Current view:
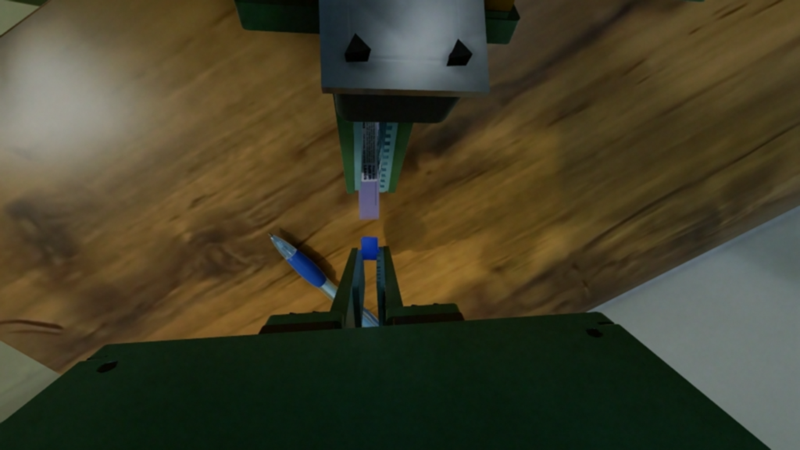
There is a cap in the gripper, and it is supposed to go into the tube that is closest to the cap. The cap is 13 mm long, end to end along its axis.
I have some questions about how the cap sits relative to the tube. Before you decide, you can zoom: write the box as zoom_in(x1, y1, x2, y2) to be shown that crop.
zoom_in(320, 170, 420, 270)
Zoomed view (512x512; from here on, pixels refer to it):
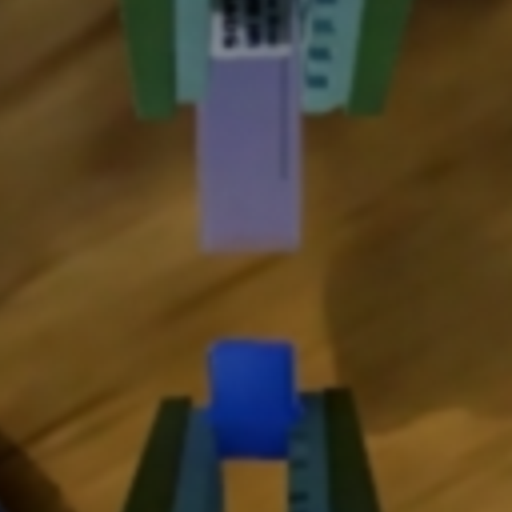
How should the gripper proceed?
Swing the cap's rear end 2.7° left and 8.6° to the far side, pivoting on its leading end. Turn it 15.2° clockwise, as seen from its rear end. Then push it straight in.
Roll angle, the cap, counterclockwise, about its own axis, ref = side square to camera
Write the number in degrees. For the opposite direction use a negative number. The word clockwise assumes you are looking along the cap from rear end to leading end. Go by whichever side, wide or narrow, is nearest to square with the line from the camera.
12.6
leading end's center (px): (251, 346)
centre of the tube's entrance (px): (249, 243)
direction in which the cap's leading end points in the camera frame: [-0.02, -0.95, -0.31]
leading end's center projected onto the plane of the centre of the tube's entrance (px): (250, 243)
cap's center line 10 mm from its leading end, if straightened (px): (251, 423)
